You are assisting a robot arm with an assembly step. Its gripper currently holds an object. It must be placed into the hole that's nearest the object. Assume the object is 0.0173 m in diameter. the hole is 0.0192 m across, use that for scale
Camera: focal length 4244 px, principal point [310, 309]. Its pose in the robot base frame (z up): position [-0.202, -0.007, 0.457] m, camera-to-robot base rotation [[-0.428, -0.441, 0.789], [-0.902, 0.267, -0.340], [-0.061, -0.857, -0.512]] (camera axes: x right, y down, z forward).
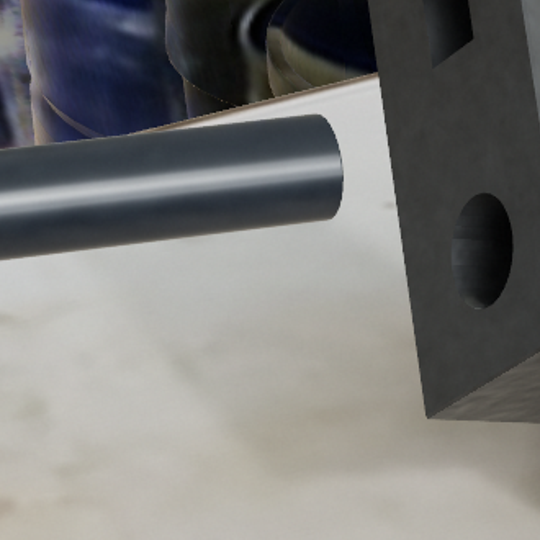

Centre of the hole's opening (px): [481, 251]
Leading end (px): [322, 166]
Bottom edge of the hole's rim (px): [477, 309]
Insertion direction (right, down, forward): [0.87, 0.04, 0.49]
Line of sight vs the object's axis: 68 degrees
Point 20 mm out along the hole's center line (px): [377, 244]
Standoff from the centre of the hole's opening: 30 mm
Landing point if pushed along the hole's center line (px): [482, 178]
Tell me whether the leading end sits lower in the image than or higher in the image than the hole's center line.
Higher
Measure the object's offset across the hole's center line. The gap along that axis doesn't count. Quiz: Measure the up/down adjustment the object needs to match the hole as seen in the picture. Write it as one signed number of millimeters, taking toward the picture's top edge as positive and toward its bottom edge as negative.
-12 mm
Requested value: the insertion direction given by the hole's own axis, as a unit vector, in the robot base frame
[0.00, -0.94, -0.34]
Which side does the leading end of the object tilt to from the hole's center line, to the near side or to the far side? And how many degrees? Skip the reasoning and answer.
7 degrees to the near side
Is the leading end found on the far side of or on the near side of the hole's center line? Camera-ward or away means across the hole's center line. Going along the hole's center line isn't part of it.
Far side
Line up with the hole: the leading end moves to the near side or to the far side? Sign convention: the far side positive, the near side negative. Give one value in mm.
-1
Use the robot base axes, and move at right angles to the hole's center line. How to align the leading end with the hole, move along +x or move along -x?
-x
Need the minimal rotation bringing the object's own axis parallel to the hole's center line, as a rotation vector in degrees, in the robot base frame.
[12, -1, 3]
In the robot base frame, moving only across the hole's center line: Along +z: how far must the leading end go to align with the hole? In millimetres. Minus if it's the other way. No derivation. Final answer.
-10
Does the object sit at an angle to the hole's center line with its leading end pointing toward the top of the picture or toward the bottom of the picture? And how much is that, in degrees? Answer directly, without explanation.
10 degrees up
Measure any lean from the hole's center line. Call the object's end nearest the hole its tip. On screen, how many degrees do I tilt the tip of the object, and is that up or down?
10°, down
